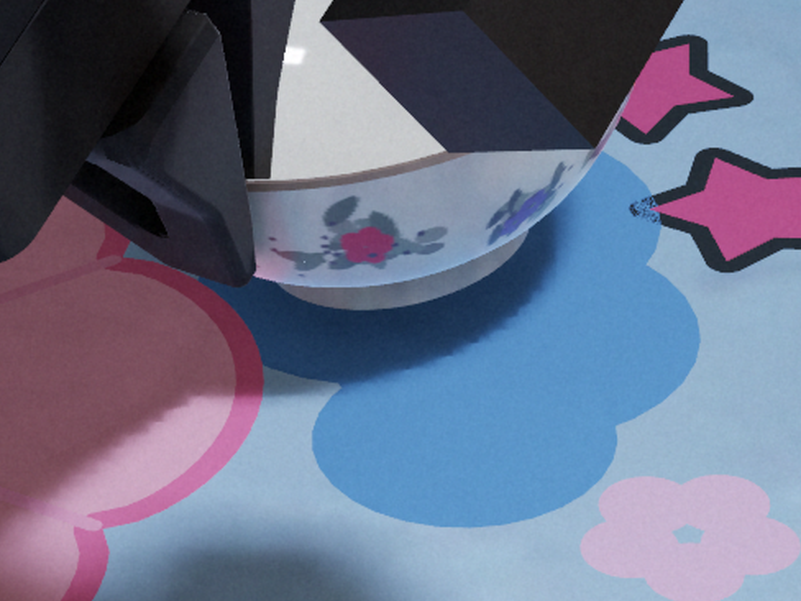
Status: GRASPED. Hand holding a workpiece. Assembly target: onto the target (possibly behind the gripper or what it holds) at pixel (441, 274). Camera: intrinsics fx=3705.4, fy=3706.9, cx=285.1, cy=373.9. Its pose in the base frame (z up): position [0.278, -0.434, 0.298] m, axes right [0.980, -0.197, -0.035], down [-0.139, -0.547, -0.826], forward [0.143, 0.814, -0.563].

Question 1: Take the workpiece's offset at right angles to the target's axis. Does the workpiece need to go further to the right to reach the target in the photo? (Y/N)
Y
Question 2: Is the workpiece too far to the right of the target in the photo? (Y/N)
N
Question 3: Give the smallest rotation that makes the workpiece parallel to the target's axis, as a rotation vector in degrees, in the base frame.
[3, 9, 0]
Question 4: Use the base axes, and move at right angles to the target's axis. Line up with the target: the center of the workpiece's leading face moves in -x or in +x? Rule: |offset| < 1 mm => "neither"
+x
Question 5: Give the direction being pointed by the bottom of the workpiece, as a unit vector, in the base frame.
[0.15, -0.05, -0.99]
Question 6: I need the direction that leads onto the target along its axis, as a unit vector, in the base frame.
[0.00, 0.00, -1.00]
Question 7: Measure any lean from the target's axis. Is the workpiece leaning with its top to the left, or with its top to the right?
Top to the left
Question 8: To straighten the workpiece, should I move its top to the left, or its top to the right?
Top to the right
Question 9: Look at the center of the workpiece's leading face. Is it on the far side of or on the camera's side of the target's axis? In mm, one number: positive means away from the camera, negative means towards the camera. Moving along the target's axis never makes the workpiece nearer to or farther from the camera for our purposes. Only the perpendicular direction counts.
+1.7
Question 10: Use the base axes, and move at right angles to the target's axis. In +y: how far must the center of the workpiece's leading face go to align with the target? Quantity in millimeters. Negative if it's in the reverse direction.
-3.1
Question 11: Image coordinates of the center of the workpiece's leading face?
[398, 234]
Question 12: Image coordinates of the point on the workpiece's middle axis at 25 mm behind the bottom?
[367, 88]
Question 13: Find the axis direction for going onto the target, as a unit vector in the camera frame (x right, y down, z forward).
[0.03, 0.83, 0.56]
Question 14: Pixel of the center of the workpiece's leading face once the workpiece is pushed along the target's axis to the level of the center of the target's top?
[398, 269]
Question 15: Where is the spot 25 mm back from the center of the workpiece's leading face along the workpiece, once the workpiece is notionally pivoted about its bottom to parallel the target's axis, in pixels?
[395, 86]
